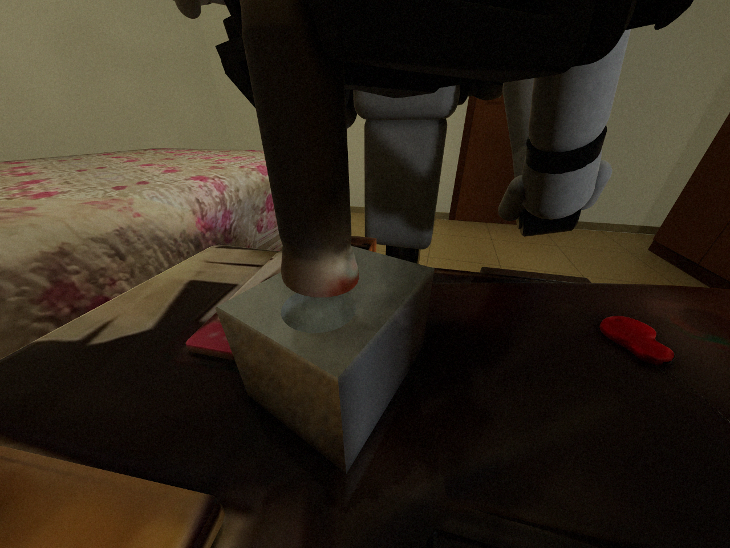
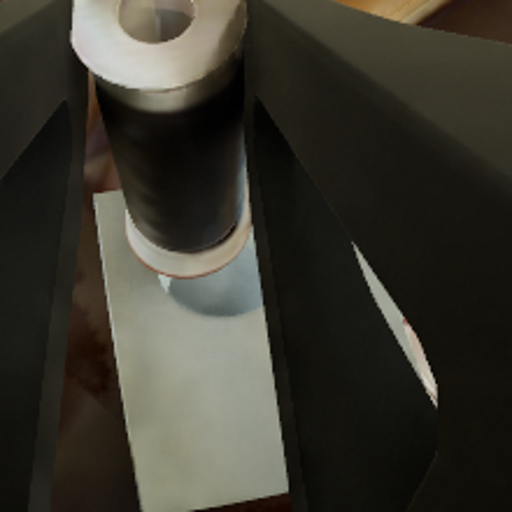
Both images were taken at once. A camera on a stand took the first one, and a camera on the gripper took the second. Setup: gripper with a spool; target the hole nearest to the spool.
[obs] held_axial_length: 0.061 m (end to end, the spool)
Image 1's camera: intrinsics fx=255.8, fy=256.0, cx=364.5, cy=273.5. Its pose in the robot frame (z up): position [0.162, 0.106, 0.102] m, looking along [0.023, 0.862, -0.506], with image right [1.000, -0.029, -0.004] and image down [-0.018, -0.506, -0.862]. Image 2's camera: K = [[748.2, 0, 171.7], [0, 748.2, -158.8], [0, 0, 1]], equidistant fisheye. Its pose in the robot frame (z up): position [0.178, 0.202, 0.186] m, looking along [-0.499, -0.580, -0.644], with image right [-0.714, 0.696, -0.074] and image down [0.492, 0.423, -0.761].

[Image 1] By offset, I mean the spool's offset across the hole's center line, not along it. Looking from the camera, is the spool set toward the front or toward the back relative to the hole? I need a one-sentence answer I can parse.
It is set toward the front.

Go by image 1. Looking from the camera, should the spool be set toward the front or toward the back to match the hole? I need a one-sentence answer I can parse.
It should be set toward the back.

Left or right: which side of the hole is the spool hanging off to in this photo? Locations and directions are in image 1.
right

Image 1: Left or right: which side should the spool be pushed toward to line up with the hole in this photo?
left
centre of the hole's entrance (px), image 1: (319, 307)
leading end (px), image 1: (322, 277)
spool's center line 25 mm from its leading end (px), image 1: (313, 181)
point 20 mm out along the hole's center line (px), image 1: (312, 249)
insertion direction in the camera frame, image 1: [0.00, 0.86, 0.51]
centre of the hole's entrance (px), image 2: (223, 258)
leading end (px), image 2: (187, 225)
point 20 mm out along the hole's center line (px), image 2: (220, 220)
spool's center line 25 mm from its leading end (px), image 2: (176, 165)
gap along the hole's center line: 13.9 mm
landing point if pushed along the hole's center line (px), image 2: (192, 251)
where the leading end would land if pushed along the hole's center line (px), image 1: (326, 317)
